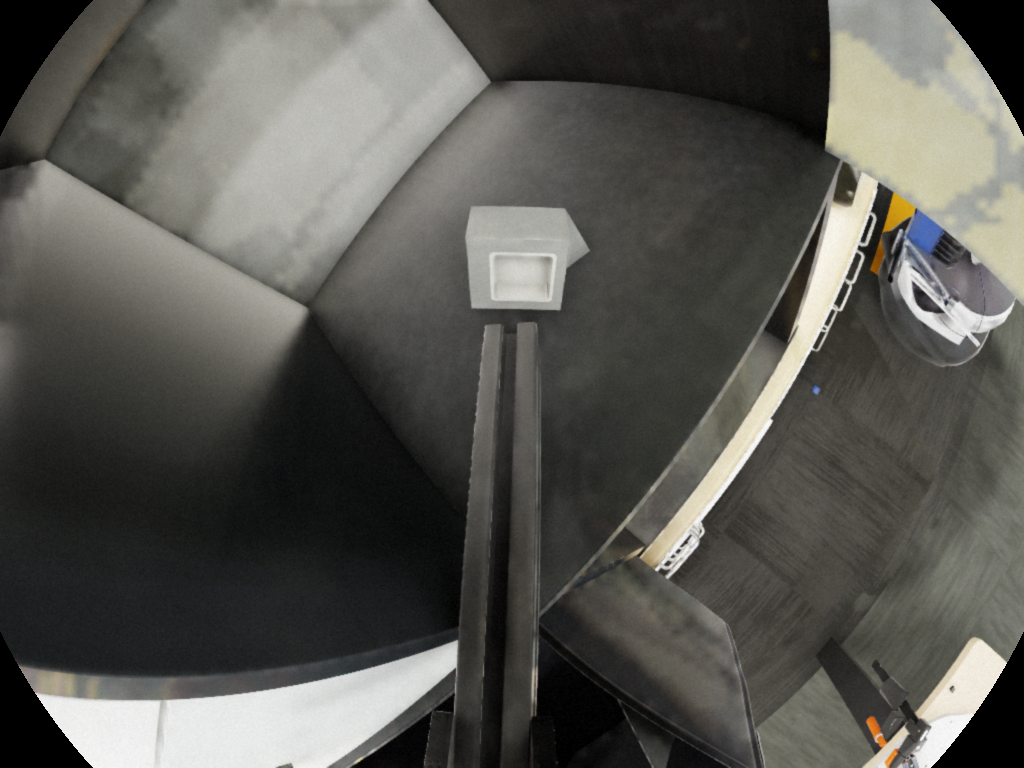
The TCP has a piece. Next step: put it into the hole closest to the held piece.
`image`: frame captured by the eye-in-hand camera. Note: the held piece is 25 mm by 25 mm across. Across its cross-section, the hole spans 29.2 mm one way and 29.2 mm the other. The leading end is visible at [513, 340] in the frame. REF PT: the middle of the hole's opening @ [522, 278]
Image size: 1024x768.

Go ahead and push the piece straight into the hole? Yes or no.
No. Roll the piece 8° clockwise, as seen from its back end. Move the piece 4.1 mm right and 17.3 mm toward the camera. Then slide it straight in.
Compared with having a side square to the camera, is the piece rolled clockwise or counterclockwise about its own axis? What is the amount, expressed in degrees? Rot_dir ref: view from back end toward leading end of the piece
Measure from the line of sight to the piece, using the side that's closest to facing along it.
Counterclockwise, 9°
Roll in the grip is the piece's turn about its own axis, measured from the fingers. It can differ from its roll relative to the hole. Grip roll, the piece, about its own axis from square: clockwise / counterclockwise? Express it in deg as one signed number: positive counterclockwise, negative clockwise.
9
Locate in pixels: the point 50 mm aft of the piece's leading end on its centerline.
[509, 430]
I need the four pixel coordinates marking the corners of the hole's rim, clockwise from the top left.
[492, 255], [553, 256], [548, 299], [494, 298]
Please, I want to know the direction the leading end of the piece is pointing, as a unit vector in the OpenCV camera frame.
[0.03, -0.82, 0.57]
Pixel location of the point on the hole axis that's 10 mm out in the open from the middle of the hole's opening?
[522, 291]
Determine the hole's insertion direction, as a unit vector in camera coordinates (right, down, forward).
[0.02, -0.83, 0.56]
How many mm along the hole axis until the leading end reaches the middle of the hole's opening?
27.4 mm
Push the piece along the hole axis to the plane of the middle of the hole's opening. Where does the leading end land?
[514, 302]
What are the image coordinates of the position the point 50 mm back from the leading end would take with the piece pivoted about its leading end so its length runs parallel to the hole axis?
[511, 430]
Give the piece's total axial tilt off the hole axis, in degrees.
1°
